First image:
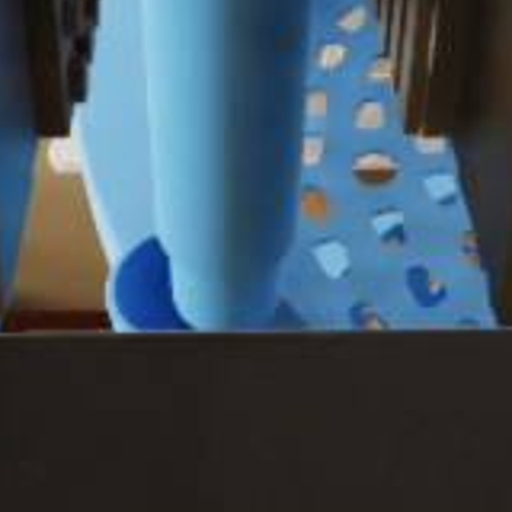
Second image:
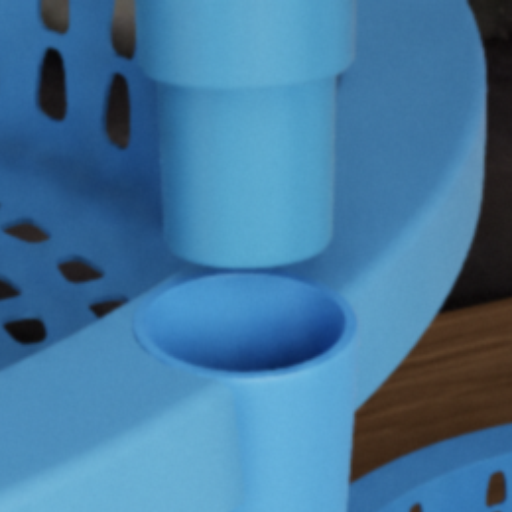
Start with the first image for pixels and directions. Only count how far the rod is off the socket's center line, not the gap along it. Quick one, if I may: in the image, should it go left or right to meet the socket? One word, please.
left
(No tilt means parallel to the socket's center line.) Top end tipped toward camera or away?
toward
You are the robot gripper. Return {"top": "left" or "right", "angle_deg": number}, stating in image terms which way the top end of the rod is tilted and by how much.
{"top": "right", "angle_deg": 7}
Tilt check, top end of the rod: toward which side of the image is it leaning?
Right
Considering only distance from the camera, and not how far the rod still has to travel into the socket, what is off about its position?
It is too close to the camera
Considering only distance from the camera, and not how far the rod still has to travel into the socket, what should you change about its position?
Move it farther from the camera
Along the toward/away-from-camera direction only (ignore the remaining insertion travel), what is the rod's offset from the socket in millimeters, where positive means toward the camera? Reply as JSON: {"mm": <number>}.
{"mm": 6.7}
